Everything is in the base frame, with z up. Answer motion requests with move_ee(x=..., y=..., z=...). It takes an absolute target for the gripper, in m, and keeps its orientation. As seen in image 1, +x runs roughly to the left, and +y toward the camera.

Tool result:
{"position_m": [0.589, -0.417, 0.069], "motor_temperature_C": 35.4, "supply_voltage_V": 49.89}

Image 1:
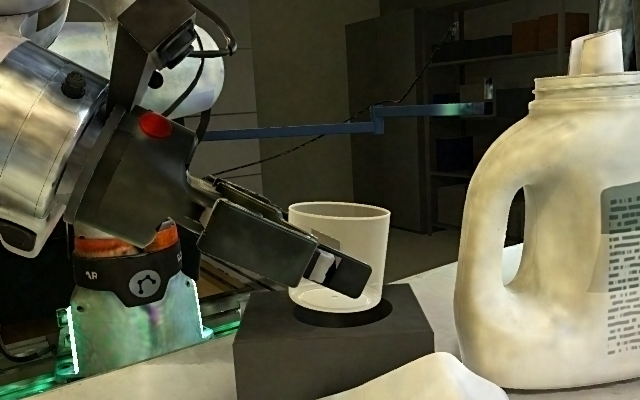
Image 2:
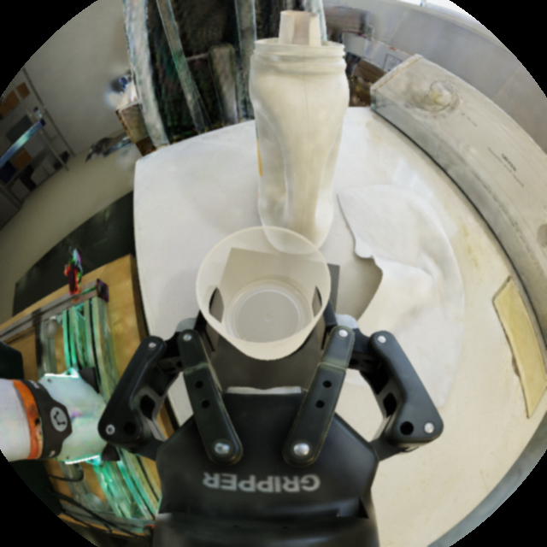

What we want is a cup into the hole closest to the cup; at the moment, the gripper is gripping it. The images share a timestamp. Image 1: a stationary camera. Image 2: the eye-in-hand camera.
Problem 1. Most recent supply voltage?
49.89 V
